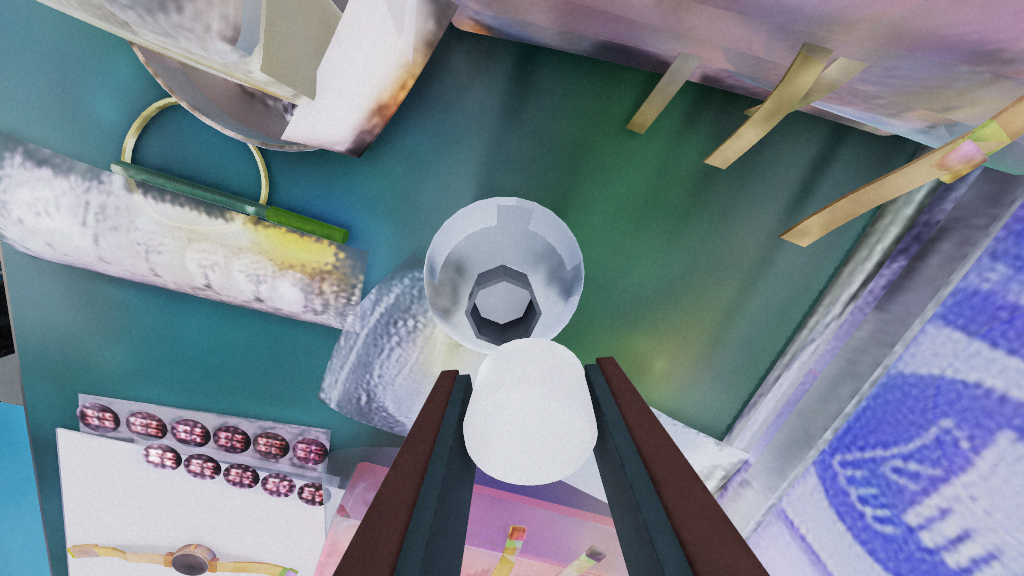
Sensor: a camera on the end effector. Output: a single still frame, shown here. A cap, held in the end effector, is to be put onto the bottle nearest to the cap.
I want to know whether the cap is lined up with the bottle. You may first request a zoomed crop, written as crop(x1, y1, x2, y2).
crop(360, 220, 650, 510)
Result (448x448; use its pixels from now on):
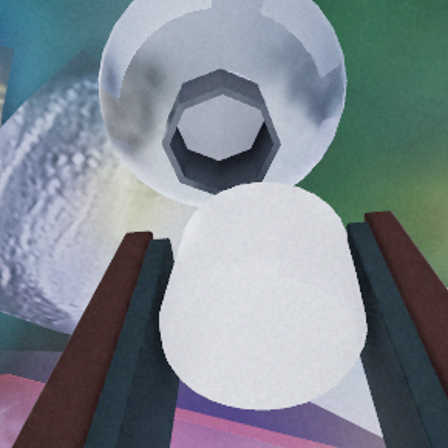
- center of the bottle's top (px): [222, 144]
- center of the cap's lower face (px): [264, 252]
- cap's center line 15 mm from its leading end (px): [268, 328]
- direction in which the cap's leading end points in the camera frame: [0.02, -0.41, 0.91]
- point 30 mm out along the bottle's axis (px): [230, 230]
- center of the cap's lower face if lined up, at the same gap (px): [226, 190]
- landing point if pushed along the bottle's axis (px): [252, 196]
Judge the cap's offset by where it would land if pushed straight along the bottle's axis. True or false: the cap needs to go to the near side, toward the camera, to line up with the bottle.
True
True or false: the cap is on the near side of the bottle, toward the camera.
False
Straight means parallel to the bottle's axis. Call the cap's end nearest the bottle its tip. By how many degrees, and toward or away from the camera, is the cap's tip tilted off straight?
5.2 degrees, toward the camera.
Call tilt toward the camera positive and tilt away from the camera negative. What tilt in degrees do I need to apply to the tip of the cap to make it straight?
-5.2°
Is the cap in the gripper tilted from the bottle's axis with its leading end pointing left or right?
right
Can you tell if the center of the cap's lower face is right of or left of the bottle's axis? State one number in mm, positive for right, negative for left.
4.5
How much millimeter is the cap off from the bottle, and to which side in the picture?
4.5 mm to the right
